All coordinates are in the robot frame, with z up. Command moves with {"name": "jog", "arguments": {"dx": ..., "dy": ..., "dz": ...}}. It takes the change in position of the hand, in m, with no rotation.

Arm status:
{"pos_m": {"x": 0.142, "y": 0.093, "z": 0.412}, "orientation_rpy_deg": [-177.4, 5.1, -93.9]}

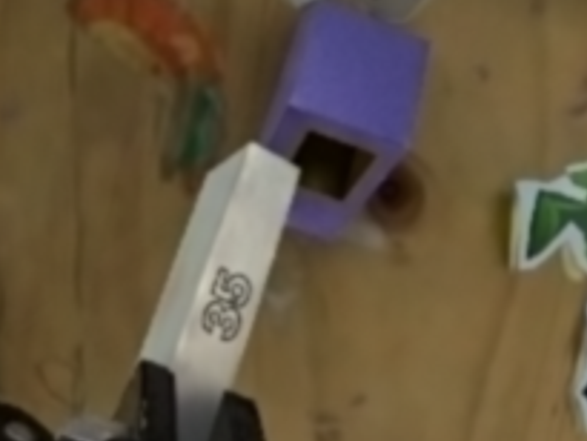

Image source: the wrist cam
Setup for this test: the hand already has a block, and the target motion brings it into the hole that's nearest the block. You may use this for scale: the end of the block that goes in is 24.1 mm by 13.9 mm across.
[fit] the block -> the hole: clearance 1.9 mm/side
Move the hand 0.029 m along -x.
{"name": "jog", "arguments": {"dx": -0.029, "dy": 0.000, "dz": 0.000}}
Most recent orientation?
[-177.4, 5.1, -93.9]
